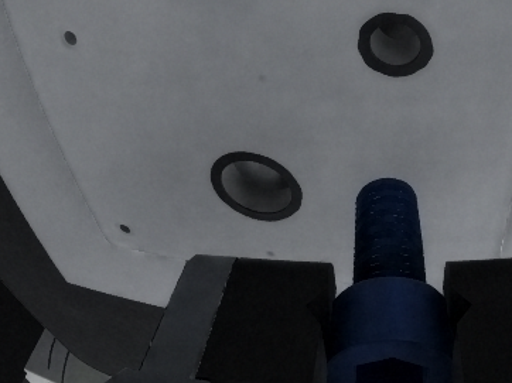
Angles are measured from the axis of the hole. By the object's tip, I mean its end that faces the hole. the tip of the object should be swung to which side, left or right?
right
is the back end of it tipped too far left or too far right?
right
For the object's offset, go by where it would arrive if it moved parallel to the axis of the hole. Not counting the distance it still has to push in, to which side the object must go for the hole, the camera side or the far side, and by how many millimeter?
To the camera side, 7.0 mm.
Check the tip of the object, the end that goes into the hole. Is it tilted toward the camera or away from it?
Away from it
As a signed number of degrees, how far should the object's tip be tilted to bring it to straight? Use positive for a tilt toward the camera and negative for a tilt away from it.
+10°
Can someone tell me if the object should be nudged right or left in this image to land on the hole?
It should be nudged left.
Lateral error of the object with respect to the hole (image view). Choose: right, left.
Right
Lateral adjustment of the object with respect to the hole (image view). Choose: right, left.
Left
